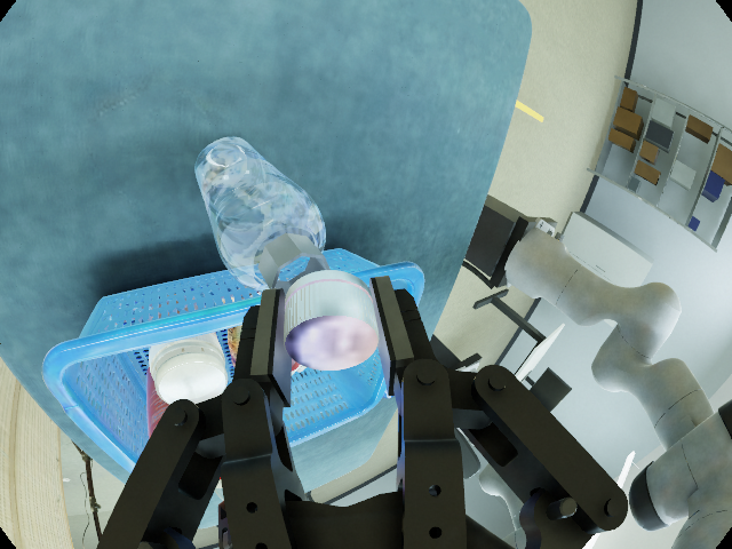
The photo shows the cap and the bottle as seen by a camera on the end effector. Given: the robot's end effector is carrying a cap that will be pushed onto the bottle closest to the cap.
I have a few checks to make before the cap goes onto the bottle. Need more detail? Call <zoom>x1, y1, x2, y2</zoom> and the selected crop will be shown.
<zoom>250, 220, 420, 390</zoom>
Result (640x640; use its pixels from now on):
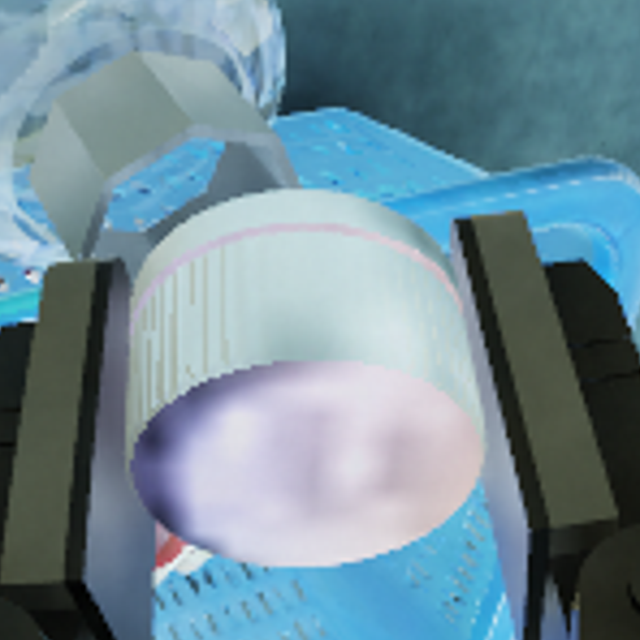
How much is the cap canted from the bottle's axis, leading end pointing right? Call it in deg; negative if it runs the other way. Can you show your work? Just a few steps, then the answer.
Leading end at (296, 314)
20 mm back along its center line: (307, 478)
If it were straight, that would be at (404, 451)
The difference has a component of 92.4 px left
At about 11.45 px/mm, that's 92.4 / 11.45 = 8.1 mm
Its back end leans asin(8.1 / 20) = 24° that way, so its leading end points right
Final answer: +24
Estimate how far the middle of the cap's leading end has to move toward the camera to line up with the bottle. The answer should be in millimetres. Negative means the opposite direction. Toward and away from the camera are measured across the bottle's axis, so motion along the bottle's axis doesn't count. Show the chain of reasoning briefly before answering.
Leading end at (296, 314), bottle at (195, 231)
Gap along the axis ≈ 16.0 mm
Pushed straight on, it lands at (226, 223)
Its miss has a component of 12.0 px away from the camera
Scale that way ≈ 6.73 px/mm
Offset = 12.0 / 6.73 = 1.8 mm
Final answer: +1.8
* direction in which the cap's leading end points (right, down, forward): [-0.13, -0.65, 0.75]
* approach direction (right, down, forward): [-0.54, -0.55, 0.64]
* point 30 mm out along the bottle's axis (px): (333, 419)
